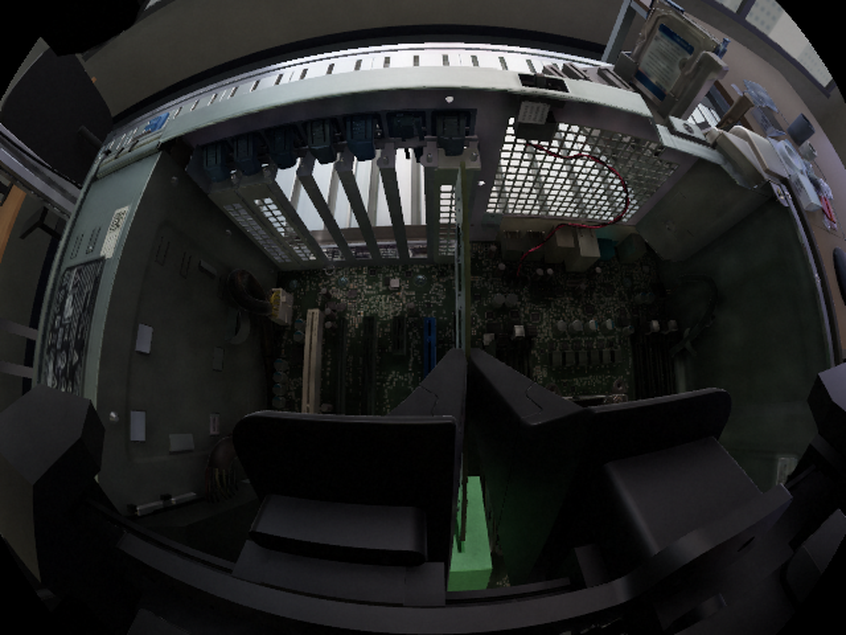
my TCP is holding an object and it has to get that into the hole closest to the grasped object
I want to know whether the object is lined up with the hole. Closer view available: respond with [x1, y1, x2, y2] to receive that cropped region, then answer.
[240, 175, 700, 635]
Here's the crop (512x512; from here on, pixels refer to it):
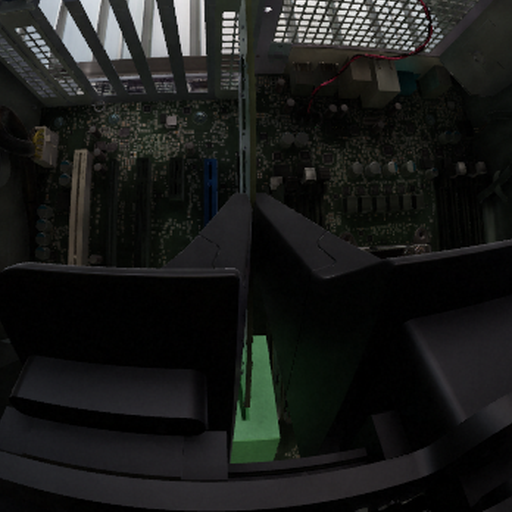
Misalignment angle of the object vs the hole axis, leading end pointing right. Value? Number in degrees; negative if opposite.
+2
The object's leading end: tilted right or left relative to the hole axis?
right
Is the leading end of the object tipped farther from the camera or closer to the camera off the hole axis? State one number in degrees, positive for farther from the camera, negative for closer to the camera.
-16
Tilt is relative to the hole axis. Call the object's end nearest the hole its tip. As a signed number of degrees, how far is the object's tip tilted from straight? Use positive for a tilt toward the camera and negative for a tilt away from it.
+16°
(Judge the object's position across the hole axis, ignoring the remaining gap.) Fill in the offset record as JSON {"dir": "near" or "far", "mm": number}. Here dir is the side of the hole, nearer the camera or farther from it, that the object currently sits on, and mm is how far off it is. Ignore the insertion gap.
{"dir": "near", "mm": 4.0}
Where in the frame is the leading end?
(244, 381)
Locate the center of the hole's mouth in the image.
(243, 387)
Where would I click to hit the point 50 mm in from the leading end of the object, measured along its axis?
(247, 262)
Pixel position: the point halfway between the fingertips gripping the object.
(246, 210)
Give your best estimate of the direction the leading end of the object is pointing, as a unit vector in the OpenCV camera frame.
[0.02, 1.00, 0.08]
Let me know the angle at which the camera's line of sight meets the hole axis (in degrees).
34°
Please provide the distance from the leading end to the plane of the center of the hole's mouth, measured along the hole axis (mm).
10.6 mm
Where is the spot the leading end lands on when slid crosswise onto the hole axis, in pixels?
(244, 373)
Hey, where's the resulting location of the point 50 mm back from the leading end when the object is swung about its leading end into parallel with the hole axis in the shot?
(251, 284)
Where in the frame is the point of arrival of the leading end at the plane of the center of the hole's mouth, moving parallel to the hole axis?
(242, 395)
